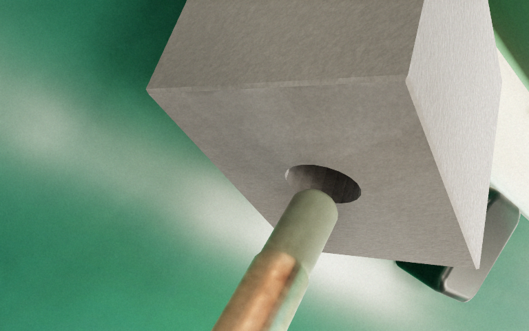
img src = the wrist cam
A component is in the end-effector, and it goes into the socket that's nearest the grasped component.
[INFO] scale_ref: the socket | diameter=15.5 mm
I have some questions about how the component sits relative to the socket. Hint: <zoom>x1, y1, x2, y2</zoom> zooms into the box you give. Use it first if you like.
<zoom>190, 81, 440, 331</zoom>
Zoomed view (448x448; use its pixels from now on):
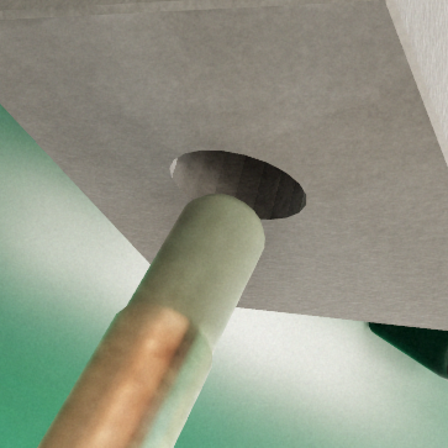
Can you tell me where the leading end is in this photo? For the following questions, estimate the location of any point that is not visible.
[226, 222]
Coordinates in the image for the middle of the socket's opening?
[237, 186]
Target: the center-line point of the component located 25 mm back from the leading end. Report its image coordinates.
[133, 397]
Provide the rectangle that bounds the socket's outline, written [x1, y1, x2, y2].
[170, 150, 306, 219]
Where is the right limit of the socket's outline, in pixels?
[306, 205]
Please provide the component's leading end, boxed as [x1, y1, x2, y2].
[186, 188, 268, 255]
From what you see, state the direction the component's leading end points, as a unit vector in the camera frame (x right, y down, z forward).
[0.41, -0.60, 0.68]
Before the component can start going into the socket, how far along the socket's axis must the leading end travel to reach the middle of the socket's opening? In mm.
4.5 mm
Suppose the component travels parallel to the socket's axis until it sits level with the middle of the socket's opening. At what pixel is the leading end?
[236, 187]
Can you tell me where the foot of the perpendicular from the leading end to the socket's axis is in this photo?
[227, 222]
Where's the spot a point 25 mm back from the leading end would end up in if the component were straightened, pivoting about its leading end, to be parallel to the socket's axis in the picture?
[166, 445]
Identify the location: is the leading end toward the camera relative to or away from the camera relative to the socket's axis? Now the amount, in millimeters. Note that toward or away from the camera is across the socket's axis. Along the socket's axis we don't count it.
Away, 0.2 mm
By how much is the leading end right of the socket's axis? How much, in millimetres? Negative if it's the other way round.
-0.1
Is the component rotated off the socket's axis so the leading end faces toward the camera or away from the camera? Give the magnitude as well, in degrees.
Away, 19°
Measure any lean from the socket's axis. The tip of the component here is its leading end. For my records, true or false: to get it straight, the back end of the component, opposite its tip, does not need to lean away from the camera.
False
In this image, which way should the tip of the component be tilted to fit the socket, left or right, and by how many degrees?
Left, 10 degrees
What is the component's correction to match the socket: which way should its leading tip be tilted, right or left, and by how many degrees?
Left, 10 degrees
